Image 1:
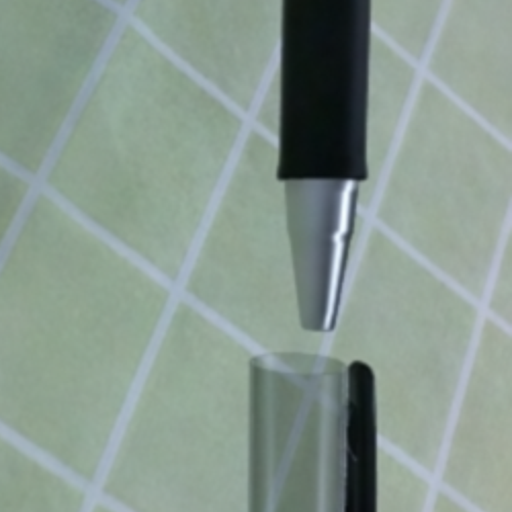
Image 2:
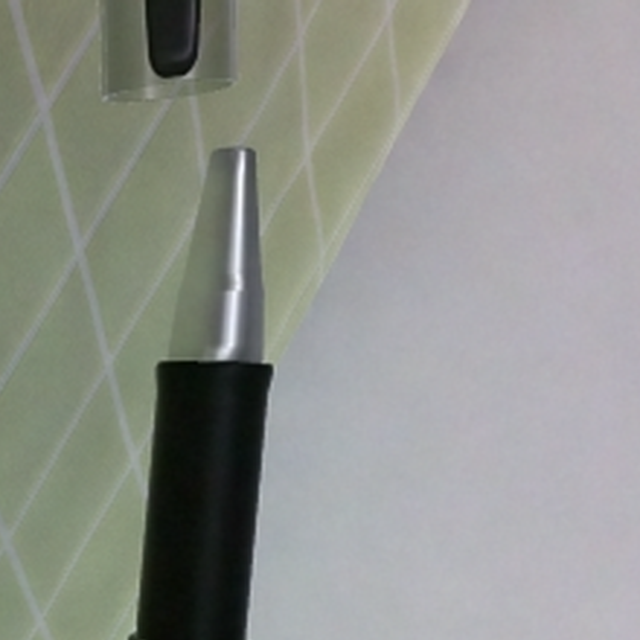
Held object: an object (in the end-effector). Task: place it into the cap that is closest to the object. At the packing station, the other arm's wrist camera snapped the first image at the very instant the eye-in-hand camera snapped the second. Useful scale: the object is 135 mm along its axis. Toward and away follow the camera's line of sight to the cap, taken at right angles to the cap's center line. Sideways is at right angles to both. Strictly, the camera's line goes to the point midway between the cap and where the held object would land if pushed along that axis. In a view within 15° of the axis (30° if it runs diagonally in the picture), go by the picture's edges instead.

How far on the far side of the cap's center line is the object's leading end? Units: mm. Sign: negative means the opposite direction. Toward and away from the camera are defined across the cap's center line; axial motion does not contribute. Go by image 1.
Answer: -4.1
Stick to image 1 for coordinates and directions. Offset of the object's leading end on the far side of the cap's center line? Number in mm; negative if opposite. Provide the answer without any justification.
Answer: -4.1
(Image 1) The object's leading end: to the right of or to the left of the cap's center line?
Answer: Right
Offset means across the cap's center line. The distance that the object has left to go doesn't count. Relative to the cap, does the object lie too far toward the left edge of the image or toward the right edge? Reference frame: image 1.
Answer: It lies too far toward the right edge.
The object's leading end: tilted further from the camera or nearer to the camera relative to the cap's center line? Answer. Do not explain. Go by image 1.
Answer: Nearer
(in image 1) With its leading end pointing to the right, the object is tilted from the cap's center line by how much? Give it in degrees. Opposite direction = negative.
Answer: 0
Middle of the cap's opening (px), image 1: (297, 363)
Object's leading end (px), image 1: (317, 330)
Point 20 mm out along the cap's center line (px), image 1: (300, 178)
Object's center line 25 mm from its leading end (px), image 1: (323, 86)
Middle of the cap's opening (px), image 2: (169, 91)
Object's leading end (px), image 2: (233, 149)
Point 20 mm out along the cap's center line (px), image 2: (173, 366)
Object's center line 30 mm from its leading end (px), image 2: (197, 554)
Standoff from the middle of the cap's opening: 4.6 mm
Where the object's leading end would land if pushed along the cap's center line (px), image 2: (233, 83)
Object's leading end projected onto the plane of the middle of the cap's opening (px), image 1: (316, 373)
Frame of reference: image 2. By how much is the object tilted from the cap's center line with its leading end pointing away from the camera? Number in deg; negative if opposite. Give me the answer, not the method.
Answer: +3
